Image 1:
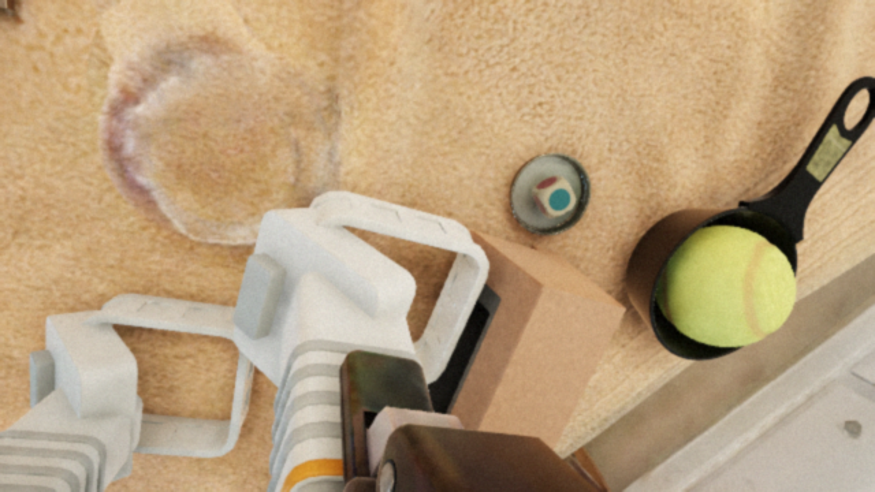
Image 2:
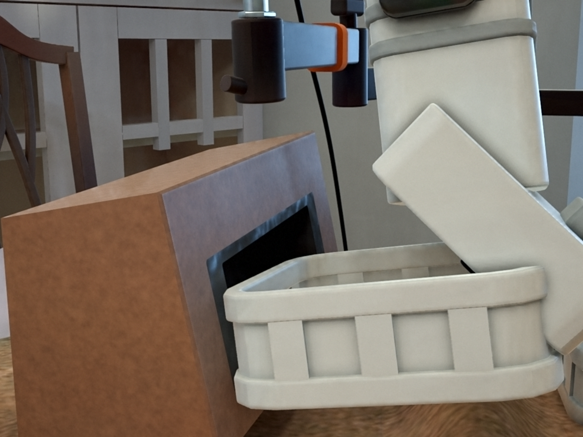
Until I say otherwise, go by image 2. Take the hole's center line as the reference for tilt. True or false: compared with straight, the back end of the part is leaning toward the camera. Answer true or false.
false

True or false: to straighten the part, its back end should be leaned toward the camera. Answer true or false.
true

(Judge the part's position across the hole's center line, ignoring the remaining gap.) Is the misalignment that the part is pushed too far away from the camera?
No

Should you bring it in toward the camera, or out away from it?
Out away from it

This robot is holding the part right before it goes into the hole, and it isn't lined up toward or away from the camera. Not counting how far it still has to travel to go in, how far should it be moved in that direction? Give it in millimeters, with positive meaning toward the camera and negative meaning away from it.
-27.3 mm

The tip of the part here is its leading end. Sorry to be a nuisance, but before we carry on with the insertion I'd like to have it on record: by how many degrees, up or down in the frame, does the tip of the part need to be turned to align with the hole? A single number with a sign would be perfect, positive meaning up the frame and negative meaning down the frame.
-2°

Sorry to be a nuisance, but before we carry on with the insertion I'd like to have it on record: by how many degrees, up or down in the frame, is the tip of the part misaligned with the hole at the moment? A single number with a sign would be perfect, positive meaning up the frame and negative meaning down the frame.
+2°

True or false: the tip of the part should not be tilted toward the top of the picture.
True

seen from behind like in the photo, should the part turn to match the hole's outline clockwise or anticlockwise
anticlockwise

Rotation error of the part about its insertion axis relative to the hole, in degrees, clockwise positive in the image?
+7

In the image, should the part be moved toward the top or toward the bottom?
Top
